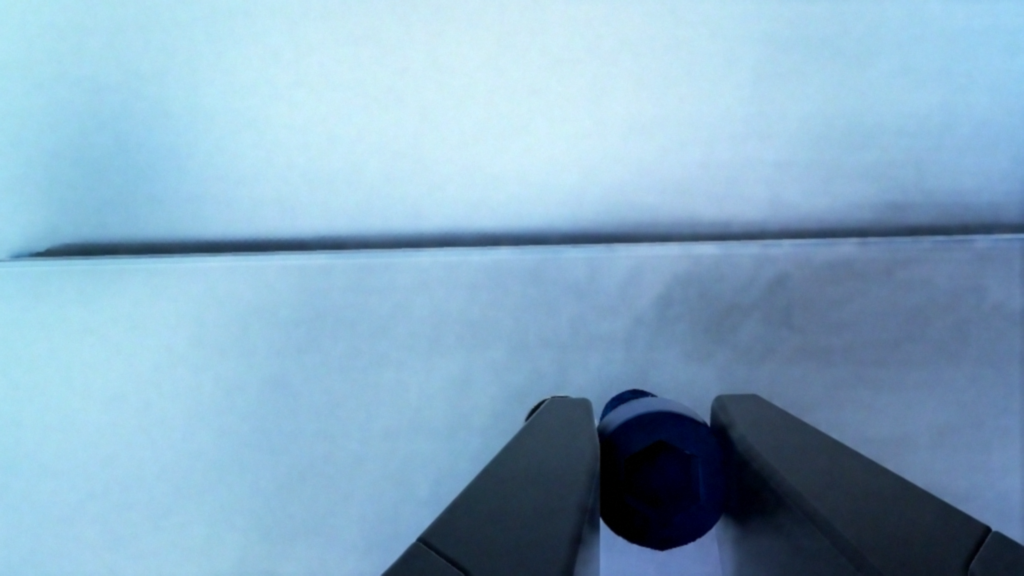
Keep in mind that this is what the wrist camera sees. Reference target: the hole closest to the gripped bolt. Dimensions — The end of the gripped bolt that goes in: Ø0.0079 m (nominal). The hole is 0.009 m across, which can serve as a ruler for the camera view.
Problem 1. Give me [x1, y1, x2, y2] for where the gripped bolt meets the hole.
[470, 240, 800, 570]
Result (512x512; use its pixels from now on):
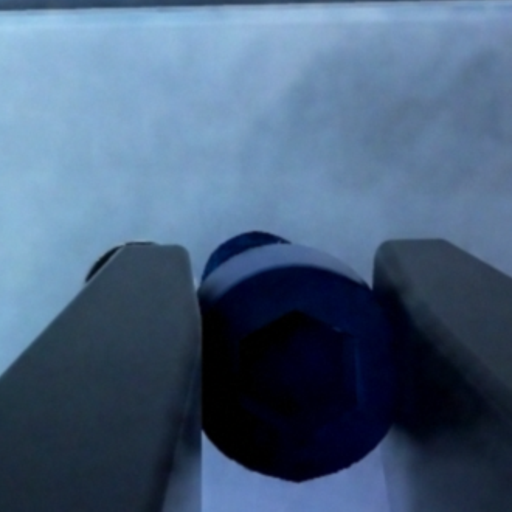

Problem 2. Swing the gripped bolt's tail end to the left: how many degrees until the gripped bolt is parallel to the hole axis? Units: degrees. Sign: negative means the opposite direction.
-1

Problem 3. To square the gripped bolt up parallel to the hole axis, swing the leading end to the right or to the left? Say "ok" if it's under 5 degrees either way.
ok

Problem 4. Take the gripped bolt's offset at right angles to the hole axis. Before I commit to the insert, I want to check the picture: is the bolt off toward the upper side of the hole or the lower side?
It's off toward the upper side in the picture.

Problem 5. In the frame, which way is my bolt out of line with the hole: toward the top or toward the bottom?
top

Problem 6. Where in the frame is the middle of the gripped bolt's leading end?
(255,285)

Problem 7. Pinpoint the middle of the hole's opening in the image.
(140,298)

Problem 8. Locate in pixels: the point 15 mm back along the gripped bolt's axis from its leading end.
(275,328)

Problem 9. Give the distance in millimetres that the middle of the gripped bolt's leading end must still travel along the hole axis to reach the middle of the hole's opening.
Hard to tell from nearly end-on: about 2 to 18 mm. A look from the side would settle it.

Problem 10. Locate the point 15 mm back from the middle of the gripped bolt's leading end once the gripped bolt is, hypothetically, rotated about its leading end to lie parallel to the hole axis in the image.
(279,326)

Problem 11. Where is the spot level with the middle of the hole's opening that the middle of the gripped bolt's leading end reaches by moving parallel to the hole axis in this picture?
(237,254)
